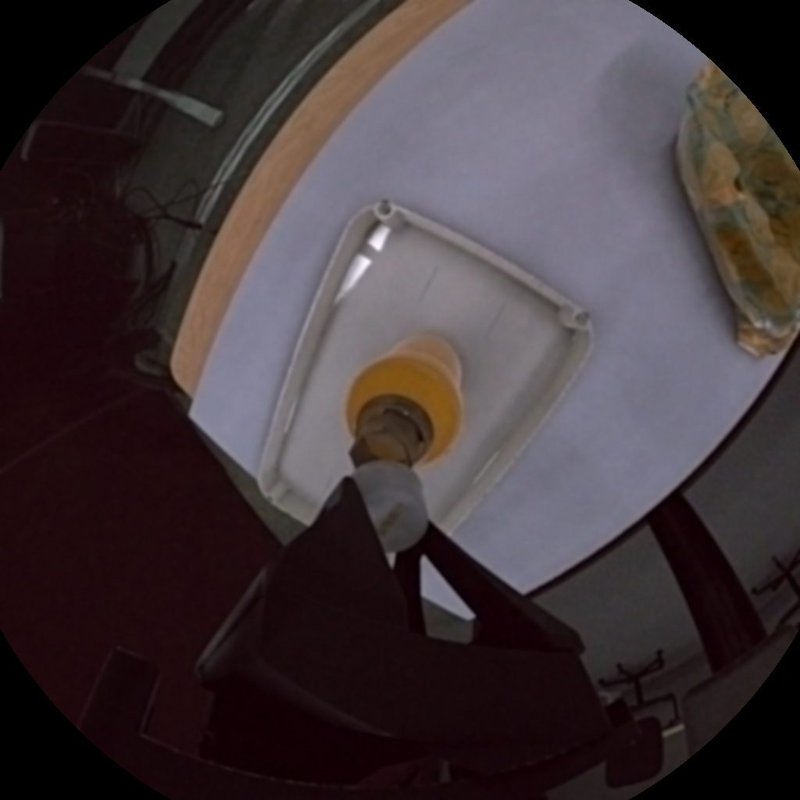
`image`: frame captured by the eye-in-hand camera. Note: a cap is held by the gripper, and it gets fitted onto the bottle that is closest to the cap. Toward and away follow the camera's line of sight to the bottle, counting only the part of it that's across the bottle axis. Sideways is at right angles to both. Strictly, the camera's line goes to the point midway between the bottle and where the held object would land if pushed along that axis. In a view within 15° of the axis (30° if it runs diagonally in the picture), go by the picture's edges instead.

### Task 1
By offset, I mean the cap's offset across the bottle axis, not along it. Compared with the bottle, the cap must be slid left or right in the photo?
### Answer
Left
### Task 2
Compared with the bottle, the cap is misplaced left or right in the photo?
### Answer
Right
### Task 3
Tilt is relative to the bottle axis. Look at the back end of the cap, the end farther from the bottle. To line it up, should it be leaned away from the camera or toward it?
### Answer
Away
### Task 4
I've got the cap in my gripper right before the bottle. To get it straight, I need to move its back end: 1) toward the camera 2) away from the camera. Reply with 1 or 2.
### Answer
2
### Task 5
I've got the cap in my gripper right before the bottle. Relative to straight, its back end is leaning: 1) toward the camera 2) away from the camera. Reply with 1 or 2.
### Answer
1
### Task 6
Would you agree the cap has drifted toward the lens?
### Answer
No
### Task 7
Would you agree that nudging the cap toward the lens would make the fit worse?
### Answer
No
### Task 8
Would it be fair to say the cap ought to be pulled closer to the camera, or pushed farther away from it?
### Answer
pulled
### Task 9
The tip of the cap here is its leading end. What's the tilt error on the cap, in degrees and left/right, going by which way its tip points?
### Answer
15° left
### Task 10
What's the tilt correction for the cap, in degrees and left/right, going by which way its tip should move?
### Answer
15° right
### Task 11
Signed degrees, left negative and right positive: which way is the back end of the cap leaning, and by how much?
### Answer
+15°
